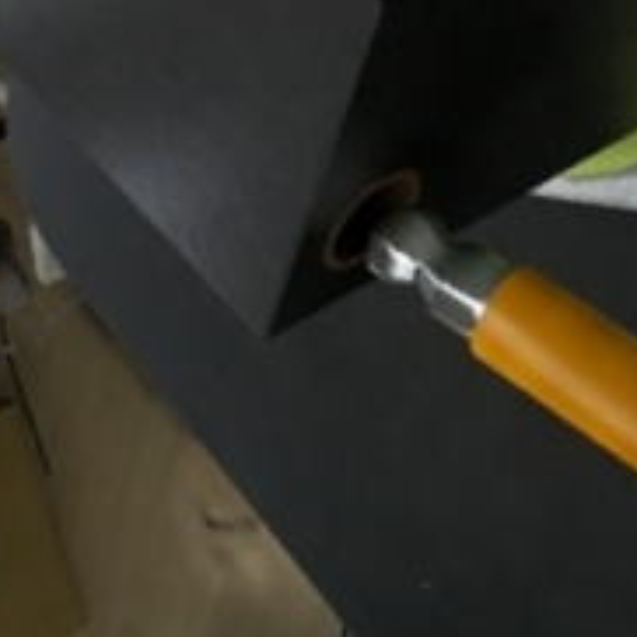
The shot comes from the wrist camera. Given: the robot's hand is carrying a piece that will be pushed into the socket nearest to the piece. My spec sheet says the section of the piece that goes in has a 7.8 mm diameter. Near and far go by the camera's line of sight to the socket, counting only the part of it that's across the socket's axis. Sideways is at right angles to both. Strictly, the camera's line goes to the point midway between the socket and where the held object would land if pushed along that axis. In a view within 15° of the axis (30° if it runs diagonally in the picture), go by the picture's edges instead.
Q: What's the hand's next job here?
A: Tilt the piece's back end 9 degrees down in the image and 2 degrees closer to the camera, pivoting on its leading end. Shift the piece 1.6 mm farther from the camera. Then guide it straight in.
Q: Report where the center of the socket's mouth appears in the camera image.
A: [373, 219]
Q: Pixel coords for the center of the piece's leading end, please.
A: [385, 229]
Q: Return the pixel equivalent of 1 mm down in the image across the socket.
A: 12.7
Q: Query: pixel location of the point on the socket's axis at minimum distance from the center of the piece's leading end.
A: [390, 235]
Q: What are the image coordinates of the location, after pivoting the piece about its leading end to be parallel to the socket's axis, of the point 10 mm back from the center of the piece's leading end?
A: [470, 312]
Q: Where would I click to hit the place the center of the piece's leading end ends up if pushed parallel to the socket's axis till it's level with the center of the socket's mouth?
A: [368, 213]
